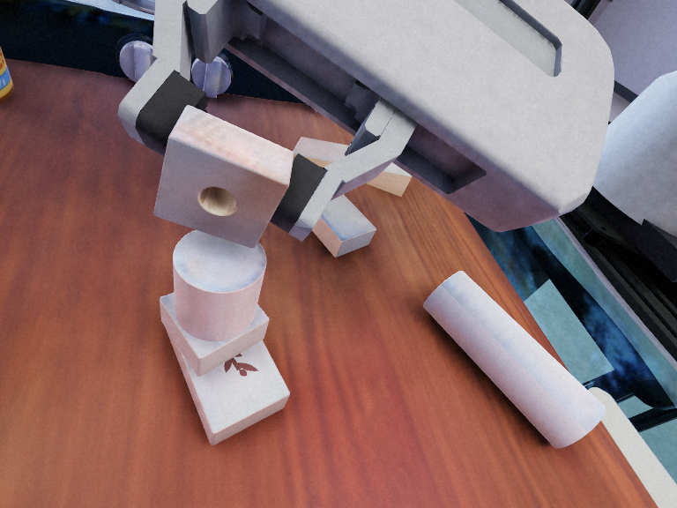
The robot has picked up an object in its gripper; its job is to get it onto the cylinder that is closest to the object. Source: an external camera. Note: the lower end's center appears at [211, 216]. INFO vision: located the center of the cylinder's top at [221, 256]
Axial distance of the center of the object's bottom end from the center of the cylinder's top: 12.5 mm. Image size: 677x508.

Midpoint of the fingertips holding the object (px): [215, 188]
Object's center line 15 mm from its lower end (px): [224, 182]
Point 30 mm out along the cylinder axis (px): [229, 182]
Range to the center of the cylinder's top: 12.4 cm
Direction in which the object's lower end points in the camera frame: [-0.47, 0.56, 0.68]
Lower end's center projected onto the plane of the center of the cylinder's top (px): [209, 244]
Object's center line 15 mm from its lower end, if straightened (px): [214, 176]
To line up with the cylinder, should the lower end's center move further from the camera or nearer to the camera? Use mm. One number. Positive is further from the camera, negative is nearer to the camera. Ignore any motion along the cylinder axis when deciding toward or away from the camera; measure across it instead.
-4.8
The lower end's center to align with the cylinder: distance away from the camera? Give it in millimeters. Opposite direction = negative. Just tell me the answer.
-4.8
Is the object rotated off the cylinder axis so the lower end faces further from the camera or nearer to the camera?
Further
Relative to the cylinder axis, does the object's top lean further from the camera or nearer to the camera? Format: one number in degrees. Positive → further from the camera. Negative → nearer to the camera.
-6
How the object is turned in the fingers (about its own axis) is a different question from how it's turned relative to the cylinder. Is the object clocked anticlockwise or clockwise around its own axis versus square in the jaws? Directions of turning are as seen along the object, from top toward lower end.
Anticlockwise
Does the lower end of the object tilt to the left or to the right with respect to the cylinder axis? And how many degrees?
11 degrees left
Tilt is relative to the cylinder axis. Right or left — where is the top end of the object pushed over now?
It is pushed over to the right.
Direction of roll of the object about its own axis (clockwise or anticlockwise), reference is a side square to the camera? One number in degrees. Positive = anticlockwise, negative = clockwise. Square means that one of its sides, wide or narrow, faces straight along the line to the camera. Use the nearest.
+1
